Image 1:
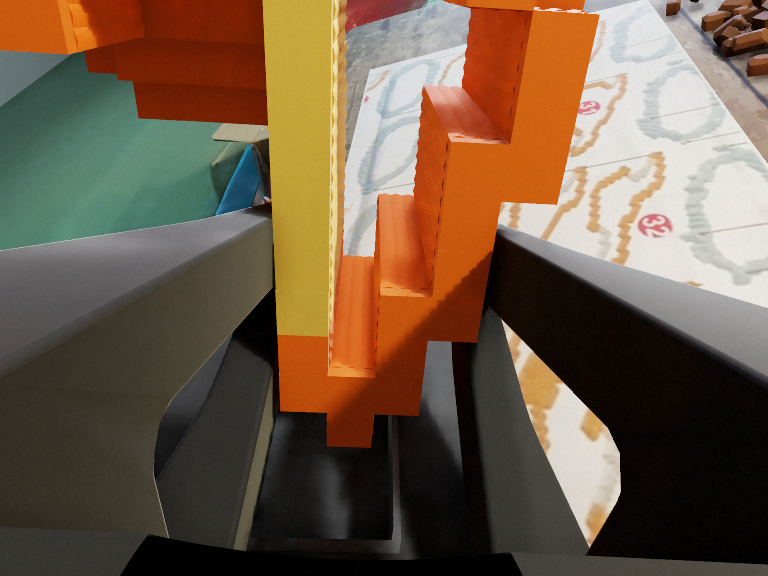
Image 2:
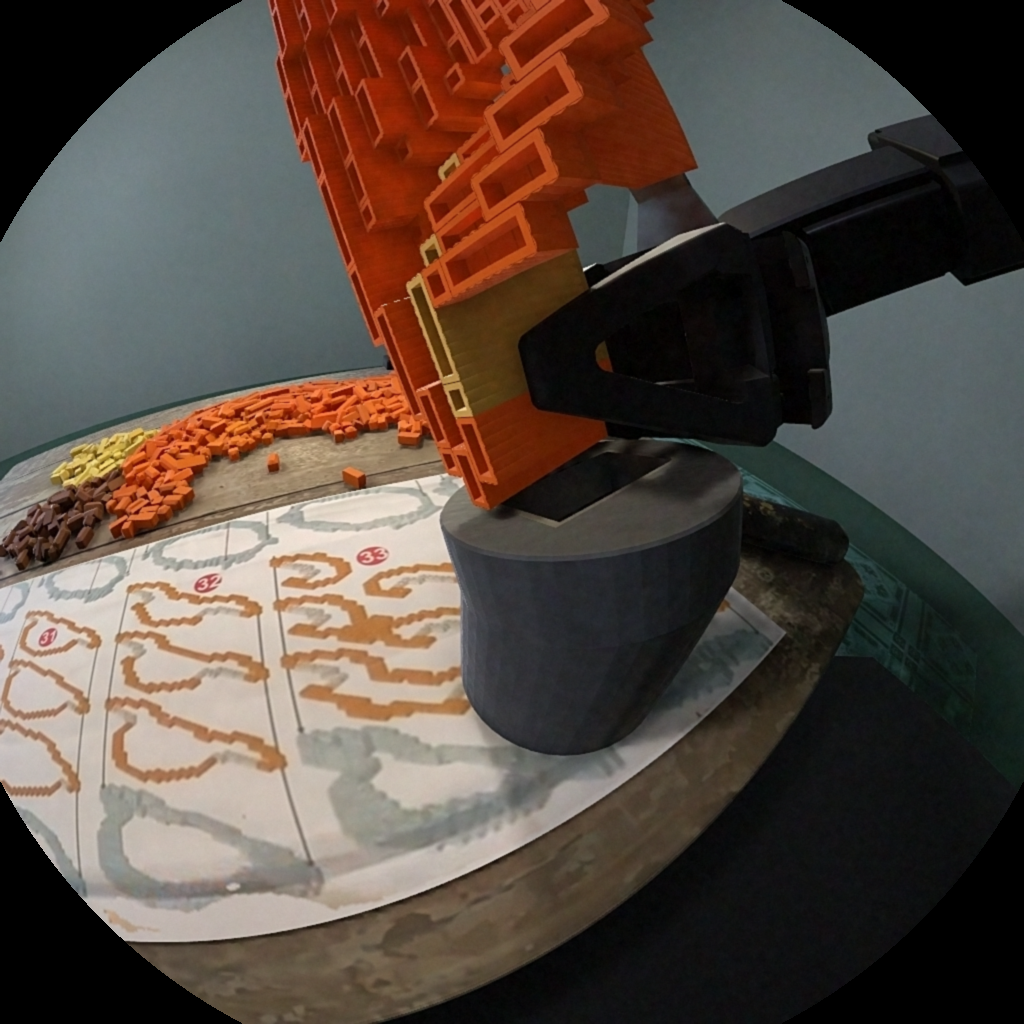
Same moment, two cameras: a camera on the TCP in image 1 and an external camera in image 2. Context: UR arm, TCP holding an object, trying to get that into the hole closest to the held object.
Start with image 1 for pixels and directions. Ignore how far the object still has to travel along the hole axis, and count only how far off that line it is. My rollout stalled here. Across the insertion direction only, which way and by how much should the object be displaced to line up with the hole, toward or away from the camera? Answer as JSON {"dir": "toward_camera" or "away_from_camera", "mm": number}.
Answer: {"dir": "toward_camera", "mm": 9}

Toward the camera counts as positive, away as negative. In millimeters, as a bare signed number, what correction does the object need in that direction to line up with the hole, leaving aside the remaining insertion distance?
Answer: 9

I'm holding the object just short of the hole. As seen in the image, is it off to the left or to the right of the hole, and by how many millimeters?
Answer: To the right, 5 mm

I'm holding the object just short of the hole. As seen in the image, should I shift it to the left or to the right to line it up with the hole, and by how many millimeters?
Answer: To the left, 5 mm

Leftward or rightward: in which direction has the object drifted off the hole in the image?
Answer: Rightward

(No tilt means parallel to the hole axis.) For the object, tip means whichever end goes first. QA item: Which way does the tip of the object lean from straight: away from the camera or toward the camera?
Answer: The tip leans 7° toward the camera.

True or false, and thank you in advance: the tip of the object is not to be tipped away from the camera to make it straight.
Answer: False
